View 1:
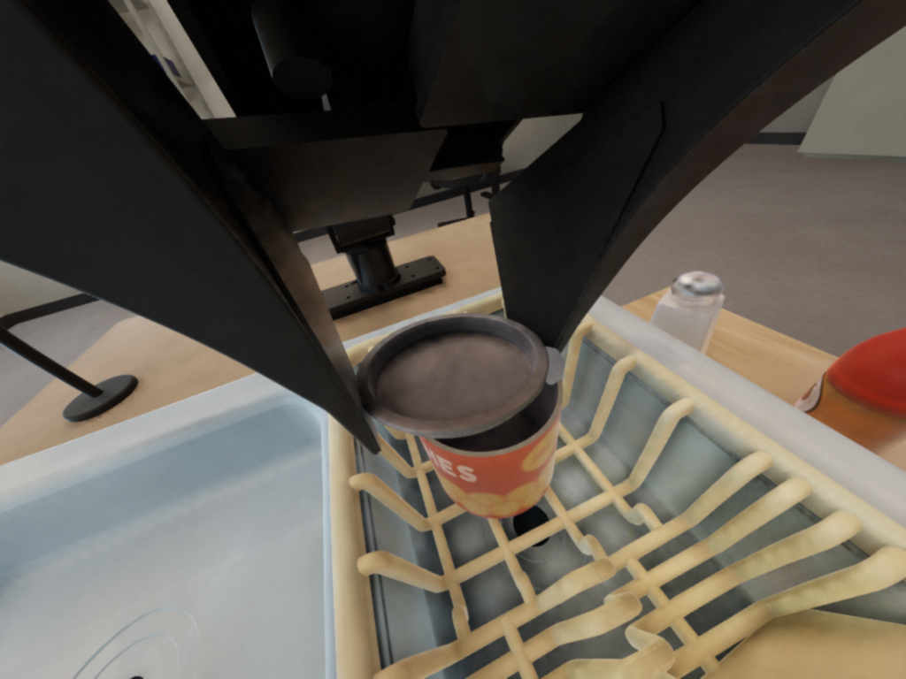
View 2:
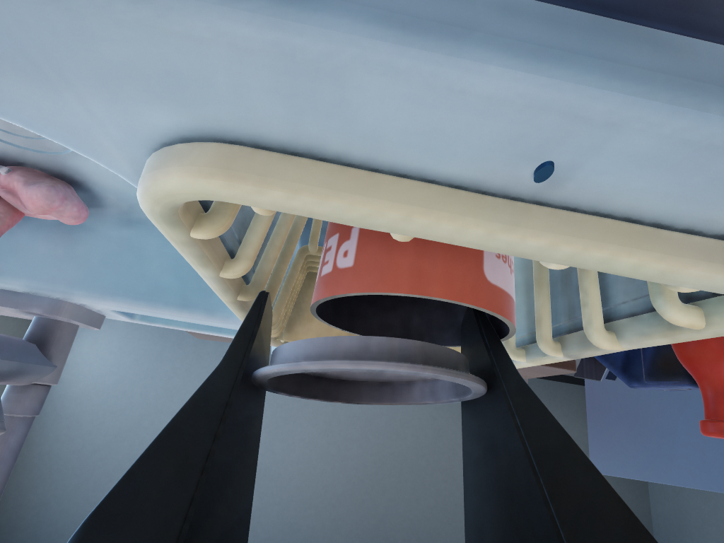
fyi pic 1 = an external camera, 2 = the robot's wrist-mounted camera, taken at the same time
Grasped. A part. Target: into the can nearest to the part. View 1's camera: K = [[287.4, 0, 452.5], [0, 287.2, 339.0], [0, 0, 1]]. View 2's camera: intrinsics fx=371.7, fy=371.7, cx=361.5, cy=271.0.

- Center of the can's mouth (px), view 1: (481, 385)
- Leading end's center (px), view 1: (453, 374)
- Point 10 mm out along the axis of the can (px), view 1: (478, 367)
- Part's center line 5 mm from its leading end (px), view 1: (451, 363)
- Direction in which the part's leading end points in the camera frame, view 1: [0.13, 0.84, 0.53]
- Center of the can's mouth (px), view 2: (408, 324)
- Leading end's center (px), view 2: (369, 362)
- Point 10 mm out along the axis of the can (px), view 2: (405, 356)
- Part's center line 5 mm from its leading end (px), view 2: (368, 379)
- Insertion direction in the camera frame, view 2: [0.14, -0.93, 0.35]
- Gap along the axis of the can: 13 mm
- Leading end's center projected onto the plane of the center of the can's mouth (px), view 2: (375, 319)
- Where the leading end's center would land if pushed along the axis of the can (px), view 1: (458, 397)
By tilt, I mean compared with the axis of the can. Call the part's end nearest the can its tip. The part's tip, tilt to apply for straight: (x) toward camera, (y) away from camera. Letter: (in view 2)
x
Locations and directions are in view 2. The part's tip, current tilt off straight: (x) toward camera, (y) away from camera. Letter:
y
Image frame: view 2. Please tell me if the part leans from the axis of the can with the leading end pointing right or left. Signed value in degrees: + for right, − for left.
-6
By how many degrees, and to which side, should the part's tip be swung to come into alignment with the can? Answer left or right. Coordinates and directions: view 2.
6 degrees, right
